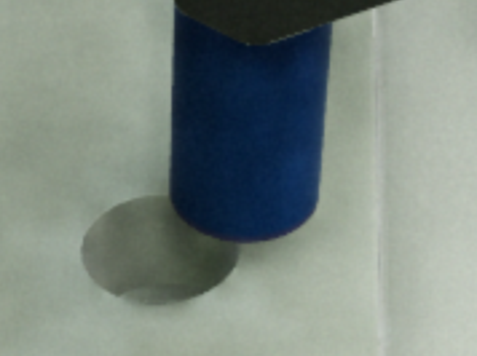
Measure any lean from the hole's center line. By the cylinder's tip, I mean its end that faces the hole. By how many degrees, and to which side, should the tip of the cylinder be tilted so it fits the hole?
3° to the right
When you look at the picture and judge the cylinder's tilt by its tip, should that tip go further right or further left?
The tip should go further right.
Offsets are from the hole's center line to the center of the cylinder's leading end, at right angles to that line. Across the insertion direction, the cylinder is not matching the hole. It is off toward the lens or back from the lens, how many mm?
Back from the lens, 2.9 mm.
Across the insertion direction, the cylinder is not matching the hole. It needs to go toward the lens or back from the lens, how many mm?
Toward the lens, 2.9 mm.
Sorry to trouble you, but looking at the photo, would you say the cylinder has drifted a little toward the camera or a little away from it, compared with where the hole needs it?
away
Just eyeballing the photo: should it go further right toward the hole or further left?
It should go further left.
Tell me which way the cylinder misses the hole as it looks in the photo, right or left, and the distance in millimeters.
Right, 9.1 millimeters
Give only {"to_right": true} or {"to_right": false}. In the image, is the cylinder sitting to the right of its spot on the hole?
{"to_right": true}
